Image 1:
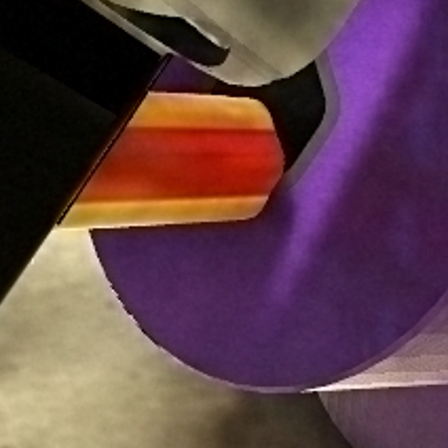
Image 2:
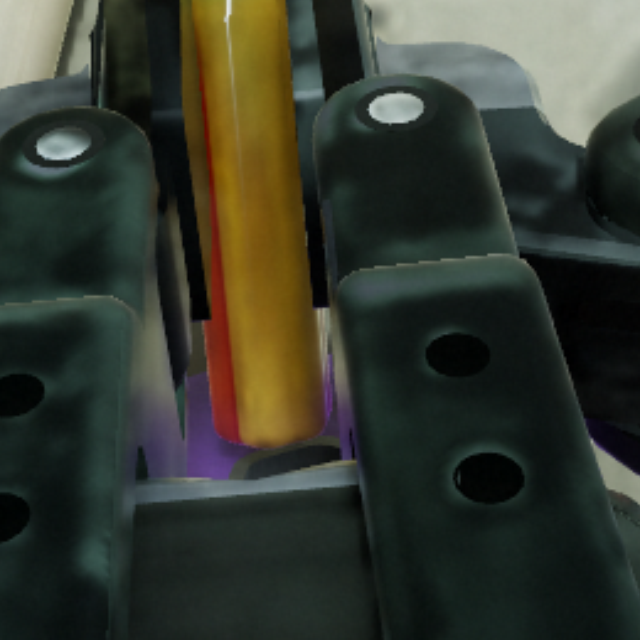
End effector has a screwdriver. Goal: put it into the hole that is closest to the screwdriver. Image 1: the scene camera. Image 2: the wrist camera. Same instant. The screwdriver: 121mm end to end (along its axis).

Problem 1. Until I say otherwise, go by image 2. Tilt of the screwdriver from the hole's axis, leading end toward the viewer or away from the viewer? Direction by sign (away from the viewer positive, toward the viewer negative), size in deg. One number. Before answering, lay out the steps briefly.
Leading end at (274, 429)
30 mm back along its center line: (244, 128)
If it were straight, that would be at (248, 139)
The difference has a component of 13.8 px away from the viewer
At about 3.6 px/mm, that's 13.8 / 3.6 = 3.8 mm
Its tail end leans asin(3.8 / 30) = 7° that way, so its leading end points toward the viewer
=> -7

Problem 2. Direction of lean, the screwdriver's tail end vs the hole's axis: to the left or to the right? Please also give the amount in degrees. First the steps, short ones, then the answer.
Leading end at (274, 429)
30 mm back along its center line: (244, 128)
If it were straight, that would be at (248, 139)
The difference has a component of 3.2 px to the left
At about 10.87 px/mm, that's 3.2 / 10.87 = 0.3 mm
Its tail end leans asin(0.3 / 30) = 1° that way, so its leading end points to the right
=> Left, 1°

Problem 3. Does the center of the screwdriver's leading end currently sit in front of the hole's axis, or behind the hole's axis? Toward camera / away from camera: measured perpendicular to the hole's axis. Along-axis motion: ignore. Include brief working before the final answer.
Image 2: leading end at (274, 429), hole at (311, 483)
Image 1: leading end at (243, 156), hole at (265, 104)
Let g be the gap along the axis, d the offset away from image 2's camera, and s the offset to the right in image 2
s ≈ -3.1 mm
In image 2 it looks 5.4 mm out along the axis: 0.86 g + 0.52 d + 0.01 s = 5.4
In image 1 it looks 5.2 mm across the axis (down is positive): 0.97 d - 0.25 s = 5.2
Solving: g = 3.6 mm, d = 4.6 mm
=> Behind

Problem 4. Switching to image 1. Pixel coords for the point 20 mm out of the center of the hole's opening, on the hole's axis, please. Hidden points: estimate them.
(112, 68)

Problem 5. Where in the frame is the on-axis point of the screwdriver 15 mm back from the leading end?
(120, 157)

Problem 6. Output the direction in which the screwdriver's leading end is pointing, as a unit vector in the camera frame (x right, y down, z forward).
[0.68, -0.05, 0.73]

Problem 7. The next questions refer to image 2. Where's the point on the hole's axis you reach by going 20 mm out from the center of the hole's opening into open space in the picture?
(295, 292)

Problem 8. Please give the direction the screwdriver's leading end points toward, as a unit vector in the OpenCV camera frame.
[0.09, 0.97, 0.22]

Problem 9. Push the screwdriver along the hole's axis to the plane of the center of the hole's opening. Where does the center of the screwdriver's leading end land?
(277, 461)

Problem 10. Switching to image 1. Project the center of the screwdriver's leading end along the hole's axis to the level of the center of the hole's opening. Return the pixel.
(267, 161)
